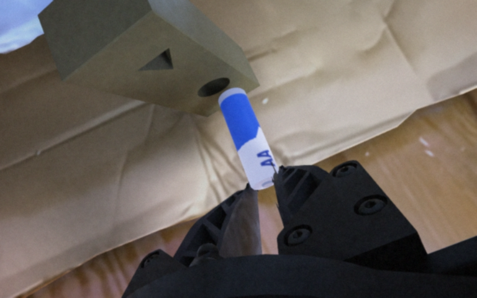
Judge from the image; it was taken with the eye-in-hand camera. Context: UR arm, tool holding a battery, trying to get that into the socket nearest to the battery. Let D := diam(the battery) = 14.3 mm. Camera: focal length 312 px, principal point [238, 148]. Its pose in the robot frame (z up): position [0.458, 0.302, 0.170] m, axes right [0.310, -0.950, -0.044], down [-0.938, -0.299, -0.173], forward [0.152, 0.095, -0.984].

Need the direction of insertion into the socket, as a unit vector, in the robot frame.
[0.74, 0.68, 0.00]
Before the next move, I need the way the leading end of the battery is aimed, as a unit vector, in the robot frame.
[0.76, 0.60, -0.25]
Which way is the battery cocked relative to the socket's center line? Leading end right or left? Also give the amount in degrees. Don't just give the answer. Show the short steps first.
Leading end at [231, 96]
30 mm back along its center line: [252, 146]
If it were straight, that would be at [256, 149]
The difference has a component of 3.2 px left
At about 2.11 px/mm, that's 3.2 / 2.11 = 1.5 mm
Its tail end leans asin(1.5 / 30) = 3° that way, so its leading end points right
Final answer: right, 3°
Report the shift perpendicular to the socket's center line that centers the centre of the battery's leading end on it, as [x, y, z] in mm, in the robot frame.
[-4.2, 4.5, -0.3]
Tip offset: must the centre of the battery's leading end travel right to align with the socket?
no
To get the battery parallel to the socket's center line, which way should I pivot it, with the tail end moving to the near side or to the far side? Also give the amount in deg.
far side, 15°
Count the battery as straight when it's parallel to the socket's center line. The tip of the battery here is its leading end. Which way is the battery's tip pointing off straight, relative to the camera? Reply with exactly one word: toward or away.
away
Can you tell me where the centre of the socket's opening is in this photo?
[213, 87]
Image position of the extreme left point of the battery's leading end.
[218, 101]
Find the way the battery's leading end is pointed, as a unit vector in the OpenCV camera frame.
[-0.33, -0.85, 0.42]
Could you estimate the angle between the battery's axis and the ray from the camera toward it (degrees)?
56°
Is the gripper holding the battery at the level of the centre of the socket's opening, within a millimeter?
no
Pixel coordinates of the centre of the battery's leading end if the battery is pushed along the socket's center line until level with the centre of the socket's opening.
[224, 82]
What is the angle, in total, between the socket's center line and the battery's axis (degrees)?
15°
